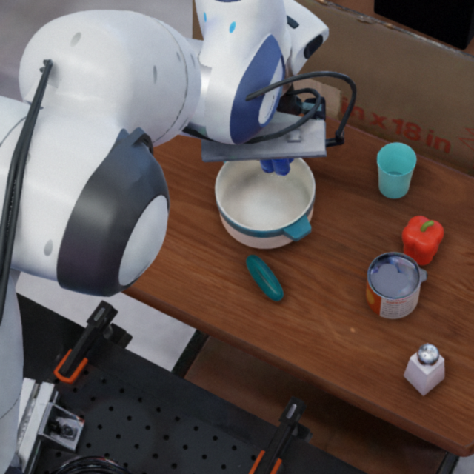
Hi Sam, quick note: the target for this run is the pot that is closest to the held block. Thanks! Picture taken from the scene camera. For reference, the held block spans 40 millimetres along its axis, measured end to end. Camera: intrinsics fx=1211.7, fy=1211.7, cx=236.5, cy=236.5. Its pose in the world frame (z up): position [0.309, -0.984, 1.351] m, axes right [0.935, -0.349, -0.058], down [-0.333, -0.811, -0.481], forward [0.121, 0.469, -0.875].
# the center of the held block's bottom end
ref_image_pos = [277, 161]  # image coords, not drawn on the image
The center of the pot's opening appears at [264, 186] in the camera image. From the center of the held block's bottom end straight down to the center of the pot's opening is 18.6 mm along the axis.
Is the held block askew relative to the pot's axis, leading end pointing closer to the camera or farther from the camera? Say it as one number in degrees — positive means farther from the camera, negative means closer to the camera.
4
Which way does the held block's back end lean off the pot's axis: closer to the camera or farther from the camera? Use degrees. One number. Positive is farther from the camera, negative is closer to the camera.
-4
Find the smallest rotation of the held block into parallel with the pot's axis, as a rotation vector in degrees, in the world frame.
[-2, 6, 0]
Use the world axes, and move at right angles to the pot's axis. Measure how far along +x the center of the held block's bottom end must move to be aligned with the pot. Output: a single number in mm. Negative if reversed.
-25
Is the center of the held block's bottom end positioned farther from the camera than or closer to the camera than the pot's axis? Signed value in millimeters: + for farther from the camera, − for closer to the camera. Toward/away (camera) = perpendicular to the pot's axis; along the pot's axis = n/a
24
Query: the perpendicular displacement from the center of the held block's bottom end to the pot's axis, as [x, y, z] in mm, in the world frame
[-24.6, -16.9, 0.0]
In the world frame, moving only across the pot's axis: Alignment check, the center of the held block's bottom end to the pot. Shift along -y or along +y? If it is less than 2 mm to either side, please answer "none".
-y
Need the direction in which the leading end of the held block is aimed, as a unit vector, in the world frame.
[0.11, 0.03, -0.99]
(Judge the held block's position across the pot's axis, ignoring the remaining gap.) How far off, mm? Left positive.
-18 mm
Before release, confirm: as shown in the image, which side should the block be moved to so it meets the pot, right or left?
Left
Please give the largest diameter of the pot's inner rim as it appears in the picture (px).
96 px
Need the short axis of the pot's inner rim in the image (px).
81 px
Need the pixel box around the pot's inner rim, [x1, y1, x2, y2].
[217, 146, 312, 228]
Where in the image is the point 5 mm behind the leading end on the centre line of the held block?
[277, 159]
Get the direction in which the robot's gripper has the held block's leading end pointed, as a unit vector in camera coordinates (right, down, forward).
[0.15, 0.42, 0.90]
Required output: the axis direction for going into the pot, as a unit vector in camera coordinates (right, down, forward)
[0.06, 0.48, 0.87]
